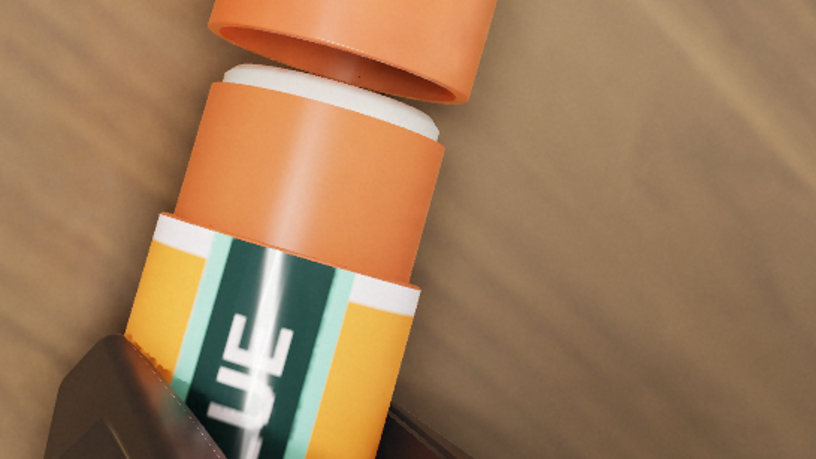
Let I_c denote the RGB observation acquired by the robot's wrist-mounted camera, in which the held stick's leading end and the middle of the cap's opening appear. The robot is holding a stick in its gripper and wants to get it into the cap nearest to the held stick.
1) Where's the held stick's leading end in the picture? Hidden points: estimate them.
[333, 94]

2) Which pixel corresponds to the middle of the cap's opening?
[335, 65]

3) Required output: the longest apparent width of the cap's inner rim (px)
247 px

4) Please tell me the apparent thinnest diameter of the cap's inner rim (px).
30 px

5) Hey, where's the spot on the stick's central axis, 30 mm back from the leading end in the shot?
[253, 377]

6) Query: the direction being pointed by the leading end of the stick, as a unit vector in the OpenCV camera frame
[0.28, -0.96, 0.08]

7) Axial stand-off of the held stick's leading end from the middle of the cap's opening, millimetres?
3 mm

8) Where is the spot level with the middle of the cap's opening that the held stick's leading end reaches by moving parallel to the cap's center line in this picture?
[340, 69]

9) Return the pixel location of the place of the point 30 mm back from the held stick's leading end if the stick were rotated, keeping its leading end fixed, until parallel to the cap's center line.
[249, 375]

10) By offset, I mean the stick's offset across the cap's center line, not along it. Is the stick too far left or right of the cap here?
right

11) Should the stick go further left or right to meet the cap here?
left

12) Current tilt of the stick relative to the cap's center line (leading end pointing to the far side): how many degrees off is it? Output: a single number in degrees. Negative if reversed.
2

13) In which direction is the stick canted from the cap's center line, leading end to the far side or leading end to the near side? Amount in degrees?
far side, 2°

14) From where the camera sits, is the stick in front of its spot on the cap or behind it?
behind

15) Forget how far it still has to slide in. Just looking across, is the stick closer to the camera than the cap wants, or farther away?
farther away

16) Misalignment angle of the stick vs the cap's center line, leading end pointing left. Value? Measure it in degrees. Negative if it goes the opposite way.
1

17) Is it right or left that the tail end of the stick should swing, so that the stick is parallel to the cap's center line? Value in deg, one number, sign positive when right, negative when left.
-1
